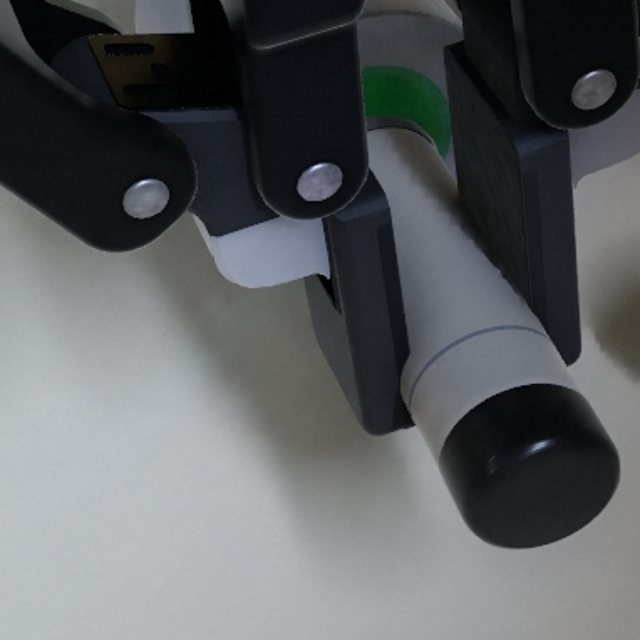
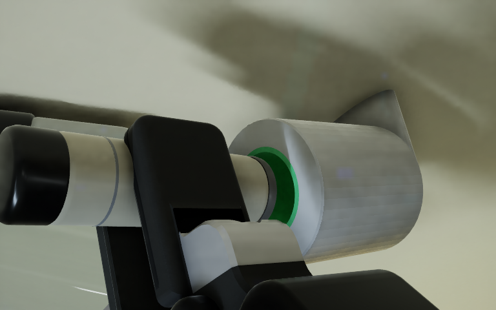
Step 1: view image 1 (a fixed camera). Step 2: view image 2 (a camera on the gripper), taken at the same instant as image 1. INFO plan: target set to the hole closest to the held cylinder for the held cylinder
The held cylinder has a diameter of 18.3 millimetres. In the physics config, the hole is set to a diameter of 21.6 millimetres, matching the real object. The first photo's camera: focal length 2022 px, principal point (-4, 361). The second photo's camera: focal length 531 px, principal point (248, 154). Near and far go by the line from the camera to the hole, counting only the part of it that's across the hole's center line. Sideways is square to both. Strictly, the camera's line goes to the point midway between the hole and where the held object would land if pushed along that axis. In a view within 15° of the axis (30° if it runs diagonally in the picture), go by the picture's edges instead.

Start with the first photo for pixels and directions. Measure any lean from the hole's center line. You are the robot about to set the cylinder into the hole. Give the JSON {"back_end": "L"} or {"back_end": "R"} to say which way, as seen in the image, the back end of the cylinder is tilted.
{"back_end": "L"}
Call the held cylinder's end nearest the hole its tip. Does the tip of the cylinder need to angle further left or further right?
Further left
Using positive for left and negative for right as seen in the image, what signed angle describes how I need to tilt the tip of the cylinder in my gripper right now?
3°
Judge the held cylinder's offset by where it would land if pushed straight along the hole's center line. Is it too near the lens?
Yes
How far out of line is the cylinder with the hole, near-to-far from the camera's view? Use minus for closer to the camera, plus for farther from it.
-1.1 mm
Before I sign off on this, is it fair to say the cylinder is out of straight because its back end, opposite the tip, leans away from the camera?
Yes
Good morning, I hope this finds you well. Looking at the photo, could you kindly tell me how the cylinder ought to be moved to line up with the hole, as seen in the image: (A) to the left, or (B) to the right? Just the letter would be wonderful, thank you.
B
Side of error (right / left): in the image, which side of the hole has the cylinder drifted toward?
Left
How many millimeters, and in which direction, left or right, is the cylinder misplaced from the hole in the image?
1.5 mm, left
